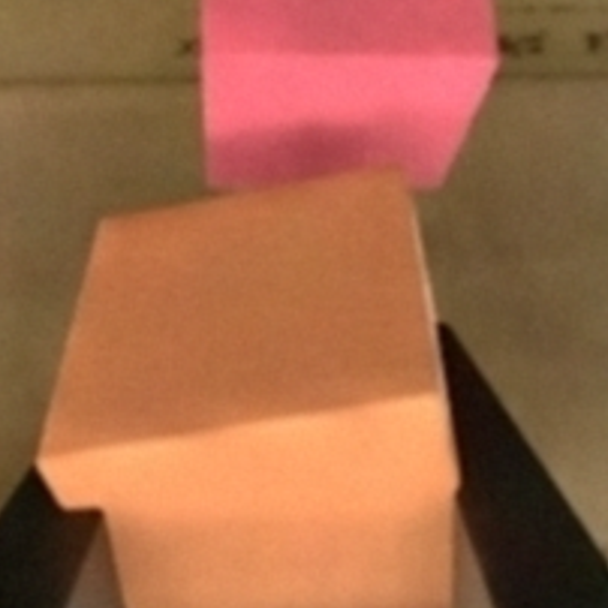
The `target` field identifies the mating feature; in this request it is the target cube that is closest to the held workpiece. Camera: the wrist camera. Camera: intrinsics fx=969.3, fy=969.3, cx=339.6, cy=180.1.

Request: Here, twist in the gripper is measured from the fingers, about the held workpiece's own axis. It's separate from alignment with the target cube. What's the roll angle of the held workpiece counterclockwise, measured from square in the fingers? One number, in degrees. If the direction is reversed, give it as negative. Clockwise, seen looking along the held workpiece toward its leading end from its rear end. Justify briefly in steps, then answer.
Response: Across its leading end, its midline runs from [147, 322] to [426, 273]
Square in the fingers, that would run from [141, 304] to [428, 291]
So it's rolled about 10° counterclockwise
Final answer: +10
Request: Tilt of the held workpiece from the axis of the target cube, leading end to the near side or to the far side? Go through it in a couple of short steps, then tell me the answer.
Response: If it were straight, the held workpiece would be seen about 72° from end-on
It's seen about 42° from end-on
Its rear end leans 72 - 42 = 30° to the near side, so its leading end points to the far side
Final answer: far side
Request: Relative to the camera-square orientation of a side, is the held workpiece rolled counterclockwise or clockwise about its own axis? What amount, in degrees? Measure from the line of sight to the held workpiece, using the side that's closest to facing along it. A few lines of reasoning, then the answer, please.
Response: Across its leading end, its midline runs from [147, 322] to [426, 273]
Square to the camera, that would run from [140, 297] to [427, 299]
So it's rolled about 14° counterclockwise
Final answer: 14° counterclockwise
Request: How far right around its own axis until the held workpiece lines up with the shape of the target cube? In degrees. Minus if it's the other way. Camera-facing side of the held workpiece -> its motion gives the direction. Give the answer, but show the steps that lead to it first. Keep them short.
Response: Across its leading end, its midline runs from [147, 322] to [426, 273]
Matched to the target cube, that would run from [140, 292] to [426, 303]
So it's rolled about 16° left
Final answer: +16
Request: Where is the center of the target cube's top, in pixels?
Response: [338, 133]
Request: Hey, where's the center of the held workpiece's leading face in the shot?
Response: [285, 298]
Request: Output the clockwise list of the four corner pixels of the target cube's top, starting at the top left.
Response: [200, 55], [504, 62], [441, 191], [206, 189]
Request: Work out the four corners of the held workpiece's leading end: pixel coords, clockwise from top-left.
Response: [99, 214], [403, 157], [446, 371], [187, 414]
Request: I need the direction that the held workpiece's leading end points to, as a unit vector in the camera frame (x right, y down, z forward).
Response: [-0.04, -0.58, 0.81]
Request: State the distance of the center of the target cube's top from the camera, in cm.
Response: 12.9 cm
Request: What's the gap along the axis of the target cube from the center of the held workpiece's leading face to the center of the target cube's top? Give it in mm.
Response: 22.5 mm
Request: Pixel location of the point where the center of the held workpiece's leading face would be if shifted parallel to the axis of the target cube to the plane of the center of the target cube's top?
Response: [282, 135]
